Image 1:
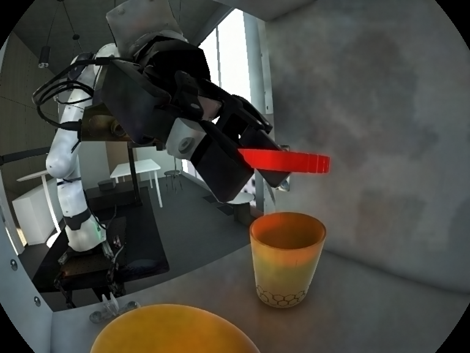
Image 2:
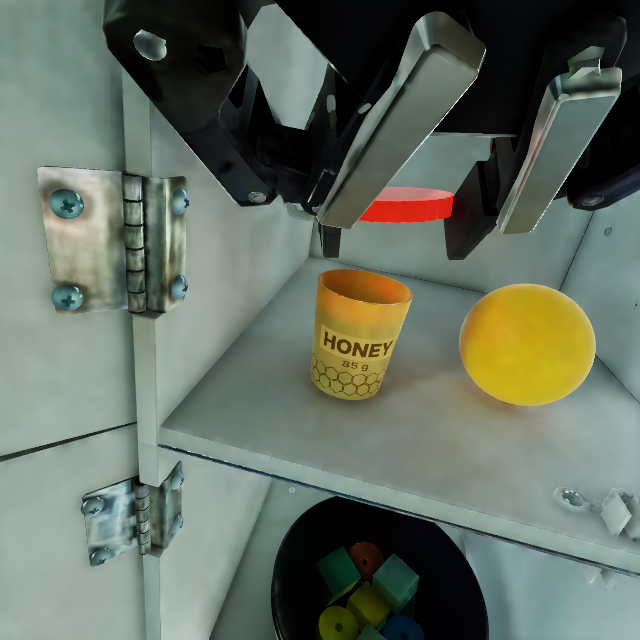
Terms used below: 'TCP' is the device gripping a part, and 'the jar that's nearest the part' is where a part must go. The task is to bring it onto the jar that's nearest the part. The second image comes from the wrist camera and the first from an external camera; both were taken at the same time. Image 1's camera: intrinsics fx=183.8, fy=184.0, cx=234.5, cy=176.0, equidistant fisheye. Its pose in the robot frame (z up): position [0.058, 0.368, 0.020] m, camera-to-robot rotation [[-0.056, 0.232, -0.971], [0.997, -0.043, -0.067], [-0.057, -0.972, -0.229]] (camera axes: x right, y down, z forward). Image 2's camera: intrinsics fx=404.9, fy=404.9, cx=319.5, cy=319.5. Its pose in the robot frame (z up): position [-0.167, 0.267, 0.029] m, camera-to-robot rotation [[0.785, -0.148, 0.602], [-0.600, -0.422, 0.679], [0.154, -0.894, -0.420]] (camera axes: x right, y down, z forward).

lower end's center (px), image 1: x=280, y=167
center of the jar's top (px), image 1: x=288, y=227
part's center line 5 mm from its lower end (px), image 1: x=280, y=157
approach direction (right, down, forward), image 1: [0.06, 0.97, 0.23]
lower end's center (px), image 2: x=390, y=212
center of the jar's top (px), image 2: x=365, y=285
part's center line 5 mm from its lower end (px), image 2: x=391, y=199
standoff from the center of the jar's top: 35 mm
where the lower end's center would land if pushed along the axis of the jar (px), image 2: x=372, y=289
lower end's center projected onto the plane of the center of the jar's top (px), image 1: x=279, y=228
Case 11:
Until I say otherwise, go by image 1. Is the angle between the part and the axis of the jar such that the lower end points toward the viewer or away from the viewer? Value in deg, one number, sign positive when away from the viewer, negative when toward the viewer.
-8
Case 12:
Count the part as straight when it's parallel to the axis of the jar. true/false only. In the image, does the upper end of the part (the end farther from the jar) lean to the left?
false
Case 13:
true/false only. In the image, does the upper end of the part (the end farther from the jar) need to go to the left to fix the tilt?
true
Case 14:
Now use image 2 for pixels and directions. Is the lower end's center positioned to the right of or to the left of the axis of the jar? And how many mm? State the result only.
right, 4 mm
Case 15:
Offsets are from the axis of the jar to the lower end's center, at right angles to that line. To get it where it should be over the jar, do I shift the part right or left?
left
